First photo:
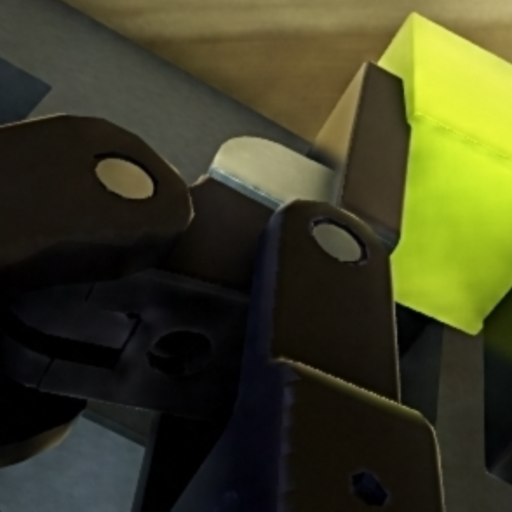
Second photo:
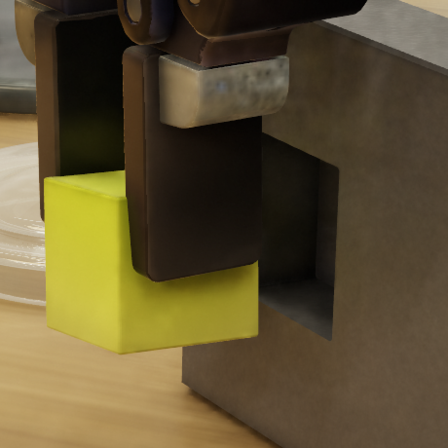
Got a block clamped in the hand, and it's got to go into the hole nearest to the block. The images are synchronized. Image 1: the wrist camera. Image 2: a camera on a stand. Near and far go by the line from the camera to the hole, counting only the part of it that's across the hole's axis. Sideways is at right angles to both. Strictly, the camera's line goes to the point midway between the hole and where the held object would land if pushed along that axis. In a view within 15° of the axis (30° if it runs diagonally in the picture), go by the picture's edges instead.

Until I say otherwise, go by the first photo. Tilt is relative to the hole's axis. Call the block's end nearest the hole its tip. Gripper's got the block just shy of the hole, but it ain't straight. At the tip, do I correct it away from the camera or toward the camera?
Toward

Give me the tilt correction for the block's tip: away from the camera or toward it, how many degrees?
Toward the camera, 2°

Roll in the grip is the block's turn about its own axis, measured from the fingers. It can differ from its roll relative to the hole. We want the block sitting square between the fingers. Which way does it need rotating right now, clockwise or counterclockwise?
It needs rotating clockwise, by 6°.

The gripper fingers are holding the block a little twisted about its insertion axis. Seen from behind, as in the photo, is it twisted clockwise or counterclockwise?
Counterclockwise

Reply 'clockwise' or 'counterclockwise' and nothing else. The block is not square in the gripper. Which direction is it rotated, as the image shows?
counterclockwise

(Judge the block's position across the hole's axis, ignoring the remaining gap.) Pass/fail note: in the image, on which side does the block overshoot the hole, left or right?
Left

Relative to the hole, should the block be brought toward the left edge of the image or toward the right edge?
It should be brought toward the right edge.

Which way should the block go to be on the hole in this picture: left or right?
right

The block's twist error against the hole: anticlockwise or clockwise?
The twist error is anticlockwise.
